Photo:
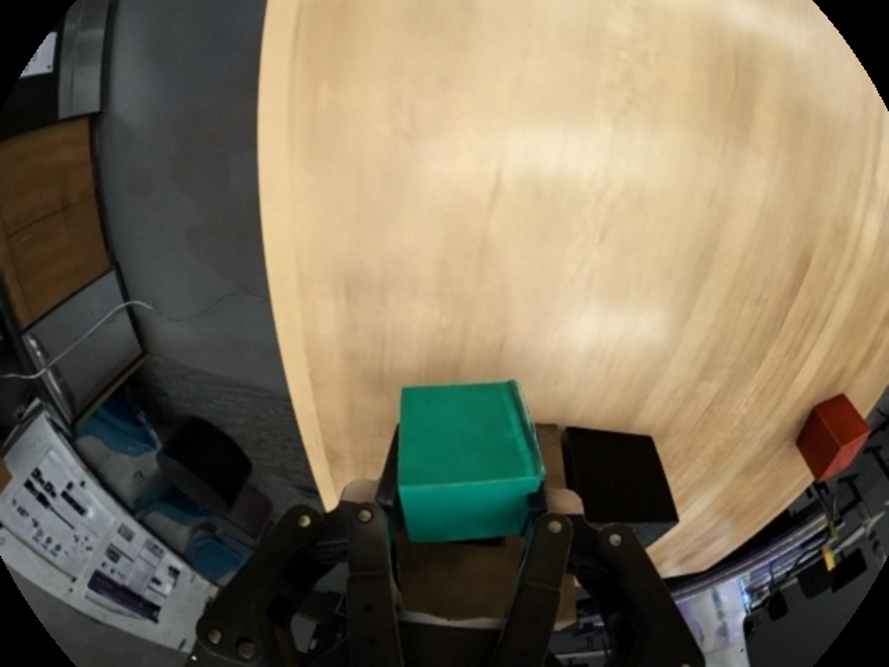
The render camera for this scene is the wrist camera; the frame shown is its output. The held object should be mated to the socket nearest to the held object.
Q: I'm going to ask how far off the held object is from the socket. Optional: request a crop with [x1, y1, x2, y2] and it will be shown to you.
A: [300, 400, 530, 630]
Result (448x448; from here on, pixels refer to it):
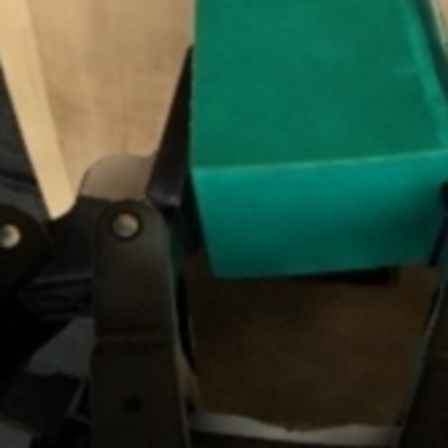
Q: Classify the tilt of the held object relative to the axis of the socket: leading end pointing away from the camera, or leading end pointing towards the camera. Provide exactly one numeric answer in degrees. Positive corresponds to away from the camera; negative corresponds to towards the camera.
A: 0
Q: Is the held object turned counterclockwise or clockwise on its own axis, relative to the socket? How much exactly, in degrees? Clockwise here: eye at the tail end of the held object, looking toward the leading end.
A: counterclockwise, 11°
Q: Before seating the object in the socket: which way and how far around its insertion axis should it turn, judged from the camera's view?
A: clockwise 11°
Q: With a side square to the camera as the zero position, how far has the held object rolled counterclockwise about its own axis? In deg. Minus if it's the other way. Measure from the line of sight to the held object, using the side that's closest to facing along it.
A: 9
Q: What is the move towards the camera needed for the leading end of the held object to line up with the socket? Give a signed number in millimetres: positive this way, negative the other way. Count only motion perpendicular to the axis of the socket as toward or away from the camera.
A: -8.2
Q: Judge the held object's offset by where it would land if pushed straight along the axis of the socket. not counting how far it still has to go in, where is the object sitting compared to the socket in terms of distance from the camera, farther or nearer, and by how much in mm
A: nearer, 8.2 mm
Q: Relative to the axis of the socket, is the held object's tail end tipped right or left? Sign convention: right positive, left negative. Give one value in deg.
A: -1
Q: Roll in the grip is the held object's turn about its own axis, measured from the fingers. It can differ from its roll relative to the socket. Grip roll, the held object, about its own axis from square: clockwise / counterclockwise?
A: counterclockwise
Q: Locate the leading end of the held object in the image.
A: (314, 182)
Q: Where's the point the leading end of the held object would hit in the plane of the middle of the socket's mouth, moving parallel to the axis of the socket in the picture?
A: (310, 223)
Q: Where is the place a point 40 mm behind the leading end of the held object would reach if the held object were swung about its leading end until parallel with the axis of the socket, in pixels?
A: (324, 67)
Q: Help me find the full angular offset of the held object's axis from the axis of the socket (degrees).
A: 1°
